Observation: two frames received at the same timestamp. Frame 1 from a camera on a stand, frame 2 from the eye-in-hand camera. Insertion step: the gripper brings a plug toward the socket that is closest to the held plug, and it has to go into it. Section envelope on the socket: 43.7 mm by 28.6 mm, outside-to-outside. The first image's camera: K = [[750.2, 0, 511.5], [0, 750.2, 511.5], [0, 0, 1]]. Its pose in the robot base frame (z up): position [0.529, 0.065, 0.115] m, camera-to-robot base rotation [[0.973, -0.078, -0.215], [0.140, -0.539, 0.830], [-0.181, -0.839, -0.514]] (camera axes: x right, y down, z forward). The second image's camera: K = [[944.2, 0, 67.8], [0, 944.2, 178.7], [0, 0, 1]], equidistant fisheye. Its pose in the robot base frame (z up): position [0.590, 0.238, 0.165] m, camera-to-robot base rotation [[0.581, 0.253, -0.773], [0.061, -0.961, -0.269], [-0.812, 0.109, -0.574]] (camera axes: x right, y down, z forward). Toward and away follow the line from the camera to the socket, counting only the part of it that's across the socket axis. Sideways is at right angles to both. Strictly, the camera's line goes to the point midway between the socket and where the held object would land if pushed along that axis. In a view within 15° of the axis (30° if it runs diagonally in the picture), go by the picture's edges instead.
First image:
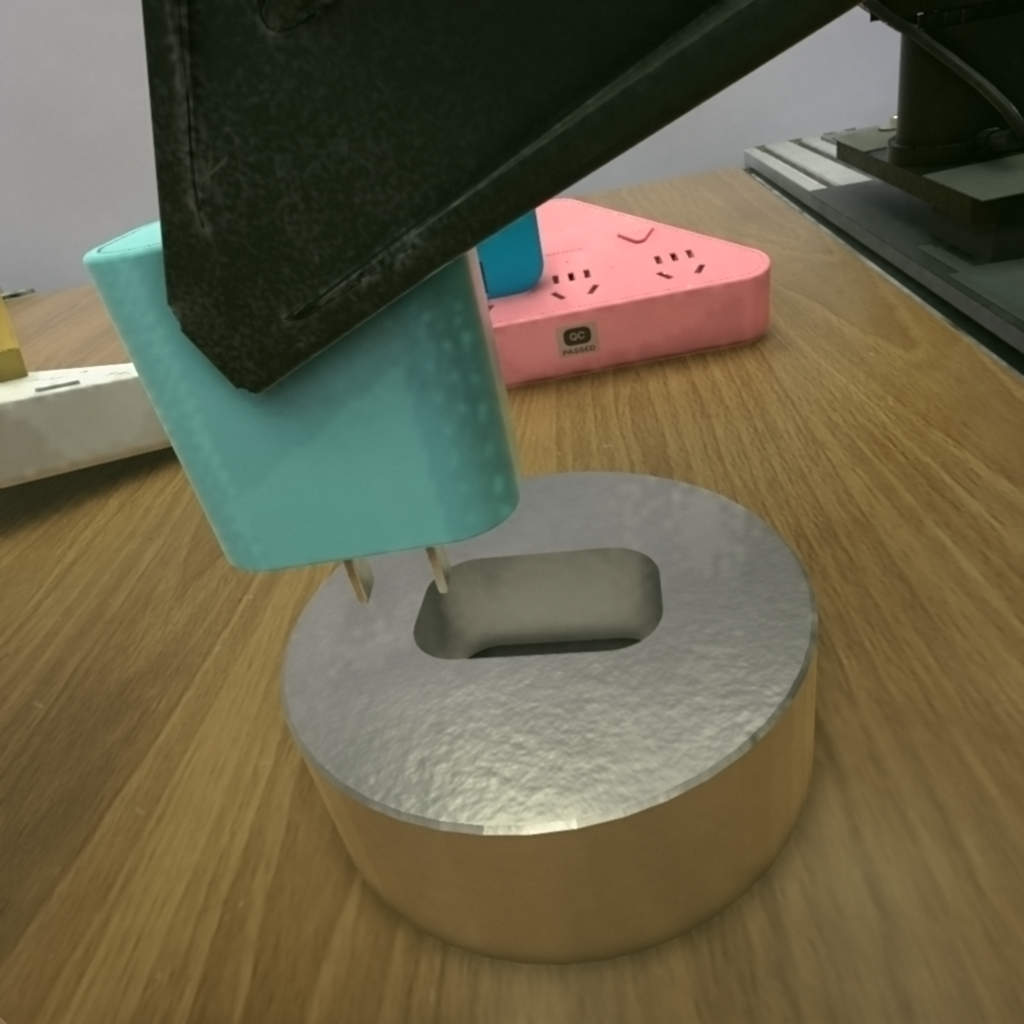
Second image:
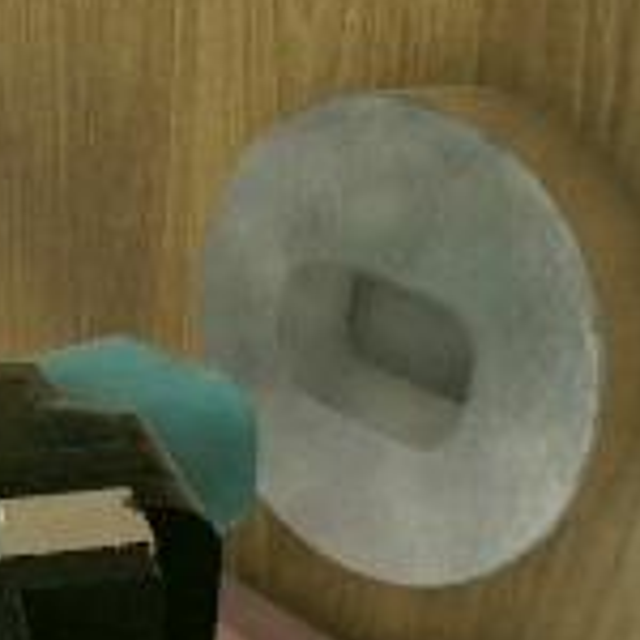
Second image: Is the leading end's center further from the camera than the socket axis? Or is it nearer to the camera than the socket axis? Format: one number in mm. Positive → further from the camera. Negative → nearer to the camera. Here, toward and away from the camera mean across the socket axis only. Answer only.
22

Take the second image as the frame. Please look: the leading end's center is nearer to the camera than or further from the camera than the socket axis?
Further

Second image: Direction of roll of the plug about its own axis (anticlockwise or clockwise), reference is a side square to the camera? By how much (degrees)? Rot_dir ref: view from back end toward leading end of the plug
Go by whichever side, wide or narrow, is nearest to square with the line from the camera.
Clockwise, 32.0°

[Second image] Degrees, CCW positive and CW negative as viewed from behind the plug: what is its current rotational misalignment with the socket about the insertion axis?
5.6°

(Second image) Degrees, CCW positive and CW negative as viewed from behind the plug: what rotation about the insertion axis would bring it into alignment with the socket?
-5.6°

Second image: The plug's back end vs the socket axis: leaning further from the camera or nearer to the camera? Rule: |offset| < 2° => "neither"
neither

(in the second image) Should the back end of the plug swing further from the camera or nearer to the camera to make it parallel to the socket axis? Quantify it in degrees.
Nearer, 0.7°

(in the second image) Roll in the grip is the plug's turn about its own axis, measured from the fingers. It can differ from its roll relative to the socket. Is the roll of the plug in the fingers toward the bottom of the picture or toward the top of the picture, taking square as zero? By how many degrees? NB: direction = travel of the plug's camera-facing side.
Up, 0.9°
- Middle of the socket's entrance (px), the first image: (537, 599)
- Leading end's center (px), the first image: (407, 589)
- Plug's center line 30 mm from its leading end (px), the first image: (349, 419)
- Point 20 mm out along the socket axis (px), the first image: (517, 505)
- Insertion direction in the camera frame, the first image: [0.18, 0.84, 0.51]
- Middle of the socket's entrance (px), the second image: (367, 351)
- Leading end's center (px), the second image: (236, 403)
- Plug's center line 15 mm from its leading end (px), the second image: (176, 425)
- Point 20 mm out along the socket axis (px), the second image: (295, 379)
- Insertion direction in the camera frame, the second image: [0.81, -0.11, 0.57]
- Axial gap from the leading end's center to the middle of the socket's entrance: 15 mm
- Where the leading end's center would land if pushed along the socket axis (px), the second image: (288, 384)
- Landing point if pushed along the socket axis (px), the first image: (429, 658)
